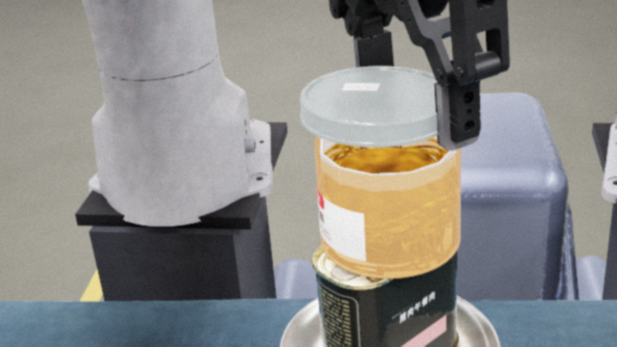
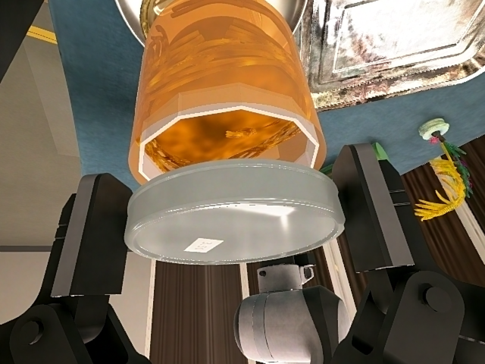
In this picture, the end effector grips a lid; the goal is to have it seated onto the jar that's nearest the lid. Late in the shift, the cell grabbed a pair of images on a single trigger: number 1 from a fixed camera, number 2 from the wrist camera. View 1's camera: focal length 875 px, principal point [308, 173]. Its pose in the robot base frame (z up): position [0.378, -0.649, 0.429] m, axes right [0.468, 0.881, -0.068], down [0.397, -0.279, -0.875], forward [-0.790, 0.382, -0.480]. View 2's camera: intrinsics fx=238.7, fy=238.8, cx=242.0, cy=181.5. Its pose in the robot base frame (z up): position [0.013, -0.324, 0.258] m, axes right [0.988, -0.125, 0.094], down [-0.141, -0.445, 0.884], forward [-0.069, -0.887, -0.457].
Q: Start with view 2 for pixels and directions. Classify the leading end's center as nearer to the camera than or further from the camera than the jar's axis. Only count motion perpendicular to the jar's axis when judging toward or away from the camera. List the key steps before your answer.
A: View 2: leading end at [235, 214], jar at [230, 170]
View 1: leading end at [377, 114], jar at [386, 141]
Let g be the gap along the axis, d the offset away from view 2's camera, and s the offset to the right in view 2
s ≈ 0.7 mm
In view 2 it looks 19.0 mm out along the axis: 0.86 g + 0.5 d = 19.0
In view 1 it looks -4.9 mm across the axis (right is positive): -0.91 d + 0.42 s = -4.9
Solving: g = 18.8 mm, d = 5.7 mm
=> further
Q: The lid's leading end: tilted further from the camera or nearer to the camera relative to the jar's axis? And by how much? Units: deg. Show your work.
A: If it were straight, the lid would be seen about 70° from end-on
It's seen about 69° from end-on
Its back end leans 70 - 69 = 1° nearer to the camera, so its leading end points further from the camera
=> 1 degree further
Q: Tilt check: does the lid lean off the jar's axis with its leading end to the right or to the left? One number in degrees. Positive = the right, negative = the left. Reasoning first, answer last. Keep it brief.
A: Leading end at [235, 214]
10 mm back along its center line: [237, 237]
If it were straight, that would be at [237, 237]
The difference has a component of 0.4 px to the left
At about 2.42 px/mm, that's 0.4 / 2.42 = 0.2 mm
Its back end leans asin(0.2 / 10) = 1° that way, so its leading end points to the right
=> 1
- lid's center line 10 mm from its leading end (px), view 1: [377, 97]
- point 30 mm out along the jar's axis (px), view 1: [385, 93]
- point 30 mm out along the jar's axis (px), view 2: [236, 237]
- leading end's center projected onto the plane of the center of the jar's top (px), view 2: [232, 176]
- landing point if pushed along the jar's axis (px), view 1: [378, 144]
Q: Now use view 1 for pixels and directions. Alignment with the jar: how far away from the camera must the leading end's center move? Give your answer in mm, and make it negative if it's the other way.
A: 3.0
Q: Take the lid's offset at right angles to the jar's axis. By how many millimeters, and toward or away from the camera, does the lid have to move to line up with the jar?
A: 3.0 mm away from the camera.
